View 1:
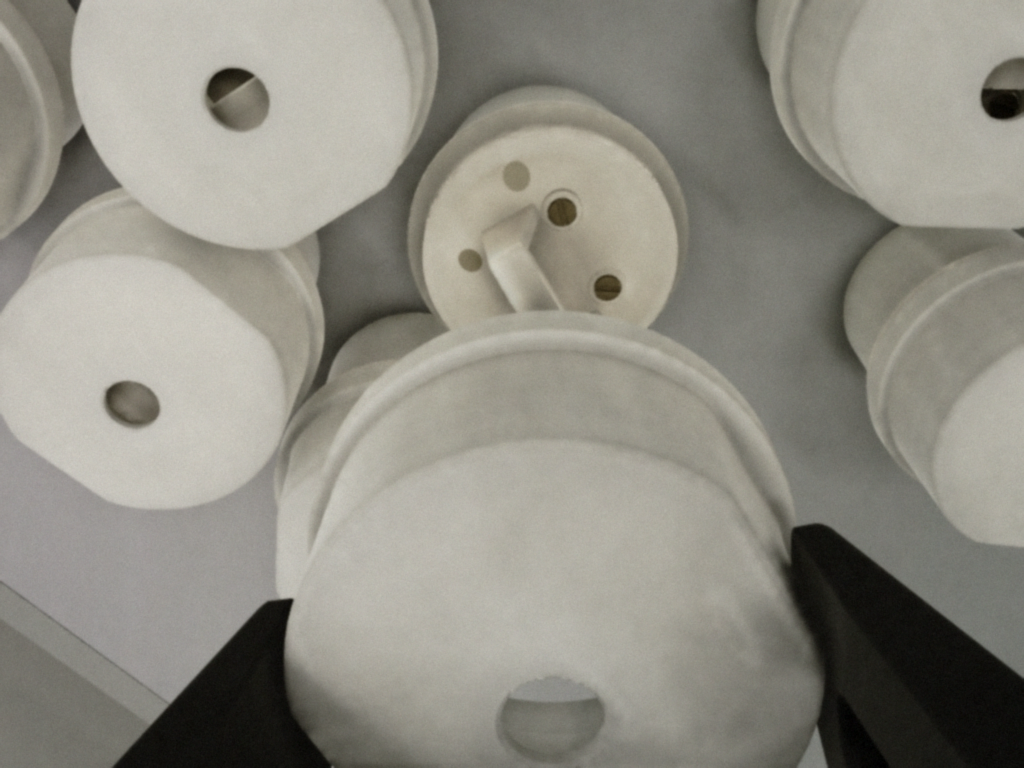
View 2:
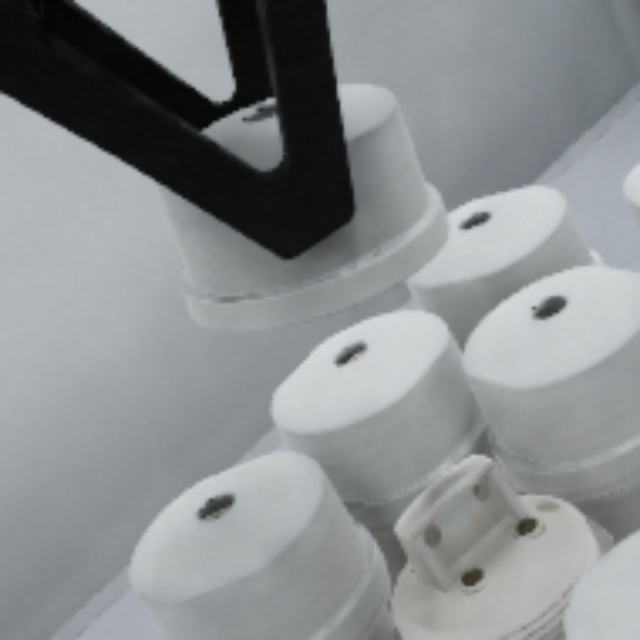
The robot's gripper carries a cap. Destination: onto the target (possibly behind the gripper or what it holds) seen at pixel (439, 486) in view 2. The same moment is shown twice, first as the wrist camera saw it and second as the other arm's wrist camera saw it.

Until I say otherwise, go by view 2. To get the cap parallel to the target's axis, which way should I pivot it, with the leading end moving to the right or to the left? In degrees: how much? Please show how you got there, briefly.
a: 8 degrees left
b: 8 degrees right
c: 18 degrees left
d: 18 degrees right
Leading end at (320,266)
30 mm back along its center line: (268,118)
If it were straight, that would be at (247,129)
The difference has a component of 24.3 px to the right
At about 5.59 px/mm, that's 24.3 / 5.59 = 4.3 mm
Its rear end leans asin(4.3 / 30) = 8° that way, so its leading end points to the left
So: b
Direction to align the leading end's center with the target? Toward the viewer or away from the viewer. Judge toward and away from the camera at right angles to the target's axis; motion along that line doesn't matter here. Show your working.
View 2: leading end at (320,266), target at (439,486)
View 1: leading end at (550,532), target at (544,320)
Let g be the gap along the axis, d the offset away from view 2's camera, and s the offset to the right in view 2
s ≈ -0.1 mm
In view 2 it looks 45.7 mm out along the axis: 0.86 g + 0.52 d = 45.7
In view 1 it looks -2.1 mm across the axis (right is positive): -1.0 d - 0.01 s = -2.1
Solving: g = 51.9 mm, d = 2.1 mm
So: Toward
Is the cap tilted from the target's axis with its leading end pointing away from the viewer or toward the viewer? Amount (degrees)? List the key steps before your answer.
If it were straight, the cap would be seen about 68° from end-on
It's seen about 70° from end-on
Its rear end leans 70 - 68 = 2° away from the viewer, so its leading end points toward the viewer
So: Toward, 2 degrees
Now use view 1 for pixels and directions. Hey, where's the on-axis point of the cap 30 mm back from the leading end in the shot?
(552,715)
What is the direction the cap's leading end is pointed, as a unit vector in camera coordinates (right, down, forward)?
[0.03, -0.36, 0.93]
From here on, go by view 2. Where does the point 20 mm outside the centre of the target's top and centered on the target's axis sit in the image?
(396,406)
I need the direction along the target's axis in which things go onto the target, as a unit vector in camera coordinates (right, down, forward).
[0.41, 0.85, 0.34]
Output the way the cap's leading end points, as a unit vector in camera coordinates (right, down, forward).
[0.29, 0.91, 0.29]
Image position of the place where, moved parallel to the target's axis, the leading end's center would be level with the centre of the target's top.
(436,482)
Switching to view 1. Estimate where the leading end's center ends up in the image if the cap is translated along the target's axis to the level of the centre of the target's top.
(531,322)
